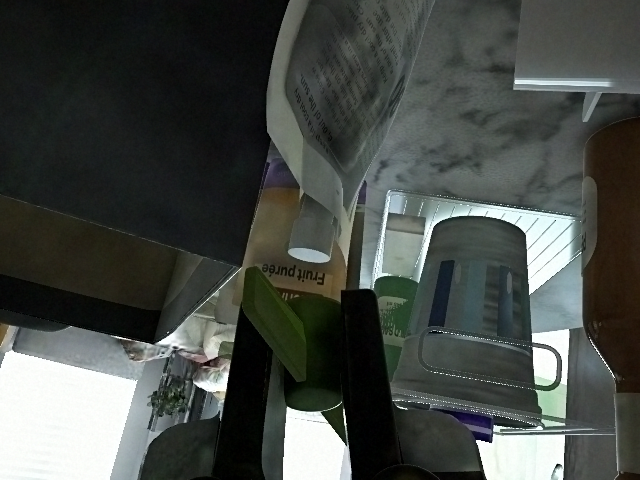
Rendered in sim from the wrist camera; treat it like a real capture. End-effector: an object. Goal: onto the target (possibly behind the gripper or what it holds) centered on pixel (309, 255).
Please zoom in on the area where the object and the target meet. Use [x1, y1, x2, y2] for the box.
[210, 210, 430, 430]
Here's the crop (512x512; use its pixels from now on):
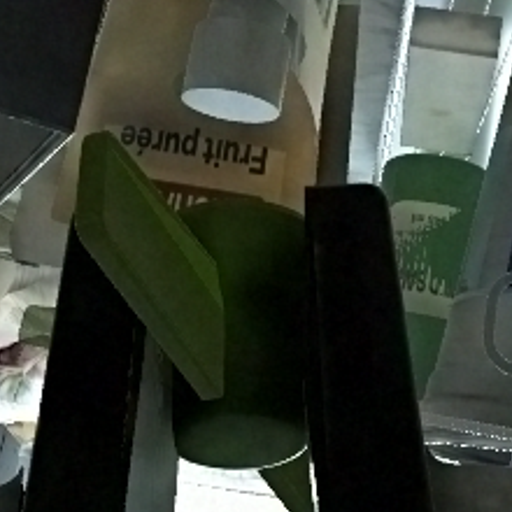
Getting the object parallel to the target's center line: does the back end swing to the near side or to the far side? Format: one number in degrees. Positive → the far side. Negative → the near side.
22
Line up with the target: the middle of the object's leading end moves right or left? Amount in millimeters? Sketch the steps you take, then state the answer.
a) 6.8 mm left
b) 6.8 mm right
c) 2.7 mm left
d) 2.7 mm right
Leading end at x=234, y=237, target at x=230, y=106
Gap along the axis ≈ 12.9 mm
Pushed straight on, it lands at x=258, y=109
Its miss has a component of 28.1 px right
Scale that way ≈ 10.23 px/mm
Offset = 28.1 / 10.23 = 2.7 mm
Answer: c
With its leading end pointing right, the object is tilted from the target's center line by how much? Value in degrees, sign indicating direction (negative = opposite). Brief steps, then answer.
Leading end at x=234, y=237
20 mm back along its center line: x=236, y=438
If it were straight, that would be at x=192, y=455
The difference has a component of 37.2 px right
At about 11.54 px/mm, that's 37.2 / 11.54 = 3.2 mm
Its back end leans asin(3.2 / 20) = 9° that way, so its leading end points left
Answer: -9
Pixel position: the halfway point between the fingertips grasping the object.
x=233, y=269
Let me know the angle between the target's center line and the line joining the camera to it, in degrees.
73 degrees
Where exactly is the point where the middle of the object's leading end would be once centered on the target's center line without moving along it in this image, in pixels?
x=205, y=233
